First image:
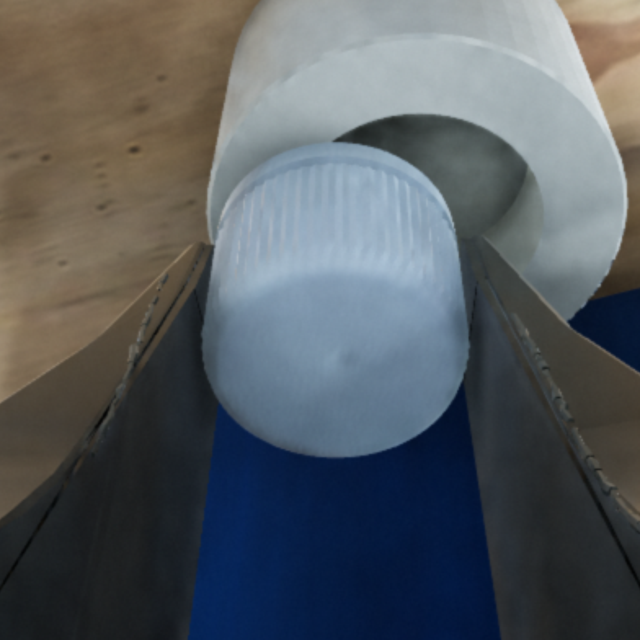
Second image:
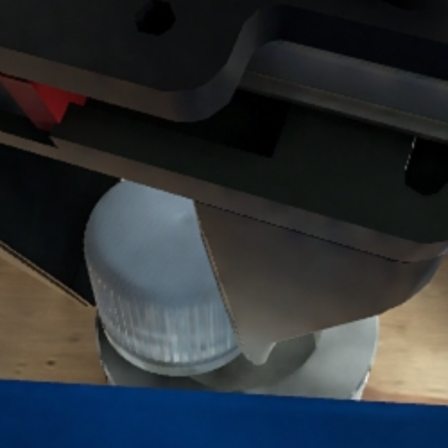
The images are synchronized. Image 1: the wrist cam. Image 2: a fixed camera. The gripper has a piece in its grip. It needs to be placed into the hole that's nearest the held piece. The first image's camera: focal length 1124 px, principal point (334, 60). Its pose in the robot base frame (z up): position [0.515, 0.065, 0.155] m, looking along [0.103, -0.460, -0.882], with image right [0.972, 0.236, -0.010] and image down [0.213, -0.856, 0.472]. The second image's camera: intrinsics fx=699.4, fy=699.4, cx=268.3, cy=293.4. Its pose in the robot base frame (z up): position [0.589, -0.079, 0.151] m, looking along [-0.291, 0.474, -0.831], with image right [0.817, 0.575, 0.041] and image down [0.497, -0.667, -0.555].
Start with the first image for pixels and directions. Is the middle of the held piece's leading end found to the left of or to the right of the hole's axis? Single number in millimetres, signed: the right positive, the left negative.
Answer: -11

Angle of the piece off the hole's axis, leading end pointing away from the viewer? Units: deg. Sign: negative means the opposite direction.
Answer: +1

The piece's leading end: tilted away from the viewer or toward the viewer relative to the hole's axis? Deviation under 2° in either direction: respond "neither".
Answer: neither

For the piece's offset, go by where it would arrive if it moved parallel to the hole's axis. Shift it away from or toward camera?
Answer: Toward

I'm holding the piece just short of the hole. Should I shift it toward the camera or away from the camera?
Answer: I should shift it toward the camera.
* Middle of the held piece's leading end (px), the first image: (336, 243)
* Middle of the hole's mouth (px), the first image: (416, 222)
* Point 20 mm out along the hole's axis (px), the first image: (425, 324)
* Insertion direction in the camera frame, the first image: [0.01, -0.47, 0.88]
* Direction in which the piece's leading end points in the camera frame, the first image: [0.01, -0.45, 0.89]
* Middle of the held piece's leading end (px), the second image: (182, 304)
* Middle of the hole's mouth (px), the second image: (238, 312)
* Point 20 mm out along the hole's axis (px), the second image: (239, 250)
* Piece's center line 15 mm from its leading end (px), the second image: (178, 258)
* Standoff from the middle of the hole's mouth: 1 mm
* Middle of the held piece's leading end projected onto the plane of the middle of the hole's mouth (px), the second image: (182, 306)
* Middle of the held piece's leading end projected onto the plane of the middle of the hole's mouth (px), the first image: (336, 240)

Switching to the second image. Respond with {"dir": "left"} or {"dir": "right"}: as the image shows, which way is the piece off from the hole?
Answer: {"dir": "left"}

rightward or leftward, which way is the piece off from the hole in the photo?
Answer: leftward

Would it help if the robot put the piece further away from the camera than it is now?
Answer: No
